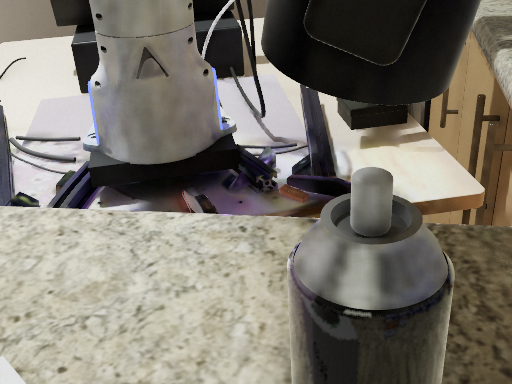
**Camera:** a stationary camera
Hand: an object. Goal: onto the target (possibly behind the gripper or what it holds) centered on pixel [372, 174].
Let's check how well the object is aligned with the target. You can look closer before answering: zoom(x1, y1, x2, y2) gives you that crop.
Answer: zoom(202, 0, 512, 310)
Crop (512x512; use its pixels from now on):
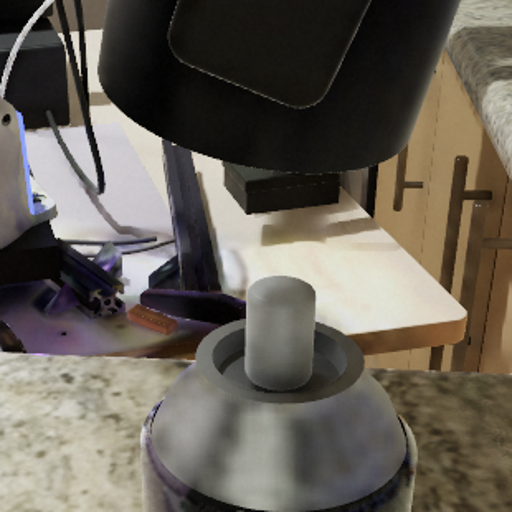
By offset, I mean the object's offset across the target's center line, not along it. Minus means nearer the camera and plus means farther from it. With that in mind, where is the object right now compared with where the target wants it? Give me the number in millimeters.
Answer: +4.1 mm
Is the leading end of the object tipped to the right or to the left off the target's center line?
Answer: left
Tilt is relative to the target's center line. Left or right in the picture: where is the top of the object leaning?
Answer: Right
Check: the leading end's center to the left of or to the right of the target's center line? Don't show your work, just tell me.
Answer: left
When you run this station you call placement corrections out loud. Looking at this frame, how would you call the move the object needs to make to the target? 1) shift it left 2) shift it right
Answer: 2
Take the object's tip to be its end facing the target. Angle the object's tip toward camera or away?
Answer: toward
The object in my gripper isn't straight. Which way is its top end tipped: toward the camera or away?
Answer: Toward the camera.
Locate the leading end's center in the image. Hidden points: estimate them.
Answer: (254, 92)
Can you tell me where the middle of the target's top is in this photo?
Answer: (281, 288)
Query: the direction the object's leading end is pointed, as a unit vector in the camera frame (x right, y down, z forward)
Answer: [-0.13, 0.78, 0.62]
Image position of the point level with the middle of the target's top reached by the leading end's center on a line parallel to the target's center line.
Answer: (250, 276)
